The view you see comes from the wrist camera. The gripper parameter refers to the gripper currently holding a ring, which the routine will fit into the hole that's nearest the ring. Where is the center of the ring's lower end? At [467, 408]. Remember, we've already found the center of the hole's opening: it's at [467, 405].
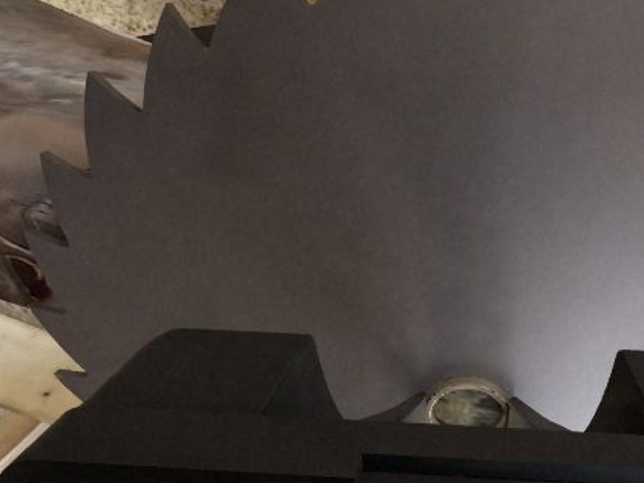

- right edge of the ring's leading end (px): [510, 411]
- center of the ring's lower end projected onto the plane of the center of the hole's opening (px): [468, 402]
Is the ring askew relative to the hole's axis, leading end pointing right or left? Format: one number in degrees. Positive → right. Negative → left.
0
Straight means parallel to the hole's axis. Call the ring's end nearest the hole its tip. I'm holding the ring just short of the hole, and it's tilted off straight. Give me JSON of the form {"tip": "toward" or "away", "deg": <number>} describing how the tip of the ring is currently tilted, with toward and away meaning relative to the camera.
{"tip": "away", "deg": 4}
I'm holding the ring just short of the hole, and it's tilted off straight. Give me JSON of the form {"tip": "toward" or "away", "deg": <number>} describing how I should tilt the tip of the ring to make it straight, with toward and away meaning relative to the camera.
{"tip": "toward", "deg": 4}
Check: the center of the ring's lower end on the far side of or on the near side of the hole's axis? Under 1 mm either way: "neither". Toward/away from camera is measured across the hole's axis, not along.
near side
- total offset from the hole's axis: 2 mm
